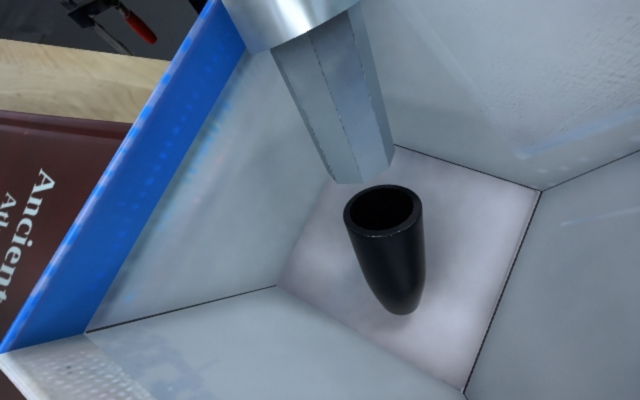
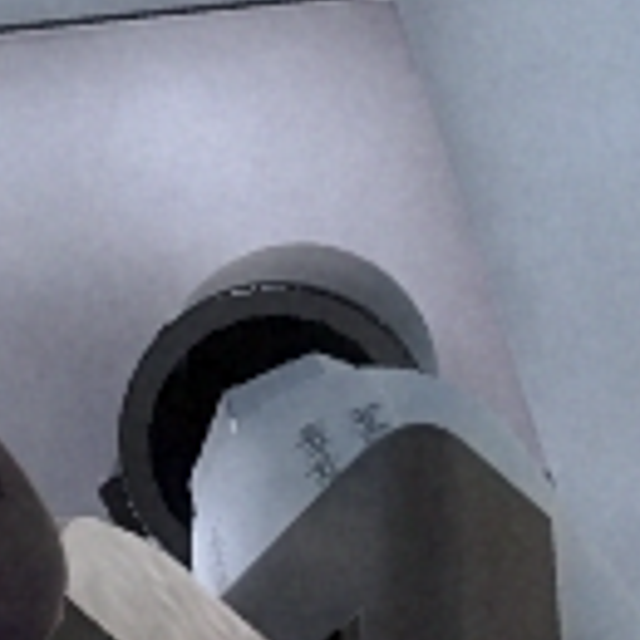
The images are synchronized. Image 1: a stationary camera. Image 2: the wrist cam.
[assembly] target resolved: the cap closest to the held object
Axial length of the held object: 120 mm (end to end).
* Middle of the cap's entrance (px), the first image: [380, 207]
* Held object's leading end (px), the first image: [360, 161]
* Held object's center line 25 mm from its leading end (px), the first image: [319, 49]
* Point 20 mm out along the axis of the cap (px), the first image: [366, 145]
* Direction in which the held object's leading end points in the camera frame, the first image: [0.38, 0.69, 0.62]
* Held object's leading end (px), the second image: [316, 477]
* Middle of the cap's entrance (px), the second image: [276, 442]
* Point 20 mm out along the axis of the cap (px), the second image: [257, 490]
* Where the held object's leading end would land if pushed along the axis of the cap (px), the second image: [330, 435]
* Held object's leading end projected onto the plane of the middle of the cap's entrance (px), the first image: [373, 215]

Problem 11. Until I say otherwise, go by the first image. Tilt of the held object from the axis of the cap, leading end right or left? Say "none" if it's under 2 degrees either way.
Right

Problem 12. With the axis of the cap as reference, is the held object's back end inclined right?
No

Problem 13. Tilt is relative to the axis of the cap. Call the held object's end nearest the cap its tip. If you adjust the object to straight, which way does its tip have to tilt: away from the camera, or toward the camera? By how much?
Toward the camera, 4 degrees

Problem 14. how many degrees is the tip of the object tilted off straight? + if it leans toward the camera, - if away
-4°

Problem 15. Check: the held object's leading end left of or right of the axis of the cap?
Left

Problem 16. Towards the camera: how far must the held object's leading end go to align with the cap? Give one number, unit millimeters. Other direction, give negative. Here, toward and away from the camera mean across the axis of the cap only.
-3

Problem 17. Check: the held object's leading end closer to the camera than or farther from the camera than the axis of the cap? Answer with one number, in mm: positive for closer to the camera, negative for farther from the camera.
3

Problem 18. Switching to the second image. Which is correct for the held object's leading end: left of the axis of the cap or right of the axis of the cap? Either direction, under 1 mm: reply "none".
Right

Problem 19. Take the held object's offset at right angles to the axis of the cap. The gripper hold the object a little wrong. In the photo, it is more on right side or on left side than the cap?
Right side

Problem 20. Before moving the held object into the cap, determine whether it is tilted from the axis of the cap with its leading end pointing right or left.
Left
